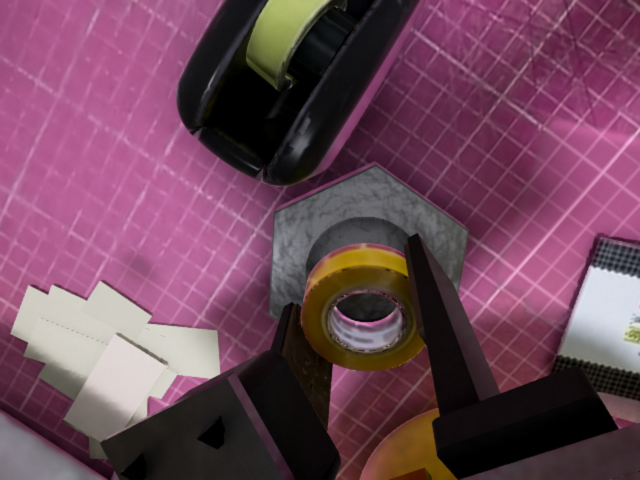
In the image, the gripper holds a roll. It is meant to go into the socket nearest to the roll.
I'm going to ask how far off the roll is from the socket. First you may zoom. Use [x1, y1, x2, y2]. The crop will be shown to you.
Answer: [250, 200, 470, 420]
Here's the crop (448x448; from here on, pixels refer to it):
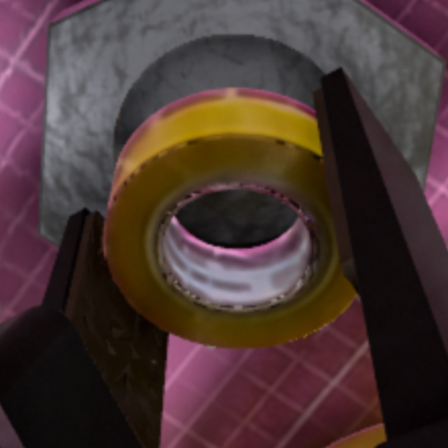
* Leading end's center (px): (235, 195)
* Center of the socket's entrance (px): (232, 152)
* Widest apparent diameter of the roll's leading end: 248 px
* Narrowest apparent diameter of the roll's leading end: 202 px
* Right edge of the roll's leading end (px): (361, 192)
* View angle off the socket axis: 18.7 degrees
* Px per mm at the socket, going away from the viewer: 4.8
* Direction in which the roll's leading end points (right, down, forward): [0.09, -0.47, 0.88]
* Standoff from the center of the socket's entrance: 13.7 mm
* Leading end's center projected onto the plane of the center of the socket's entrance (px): (234, 169)
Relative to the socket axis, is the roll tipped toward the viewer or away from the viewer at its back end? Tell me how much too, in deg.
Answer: Away, 14.1 degrees
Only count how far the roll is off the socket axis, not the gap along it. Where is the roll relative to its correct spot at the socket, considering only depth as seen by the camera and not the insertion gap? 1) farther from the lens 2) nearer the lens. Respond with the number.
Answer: 1
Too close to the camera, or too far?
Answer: Too far.
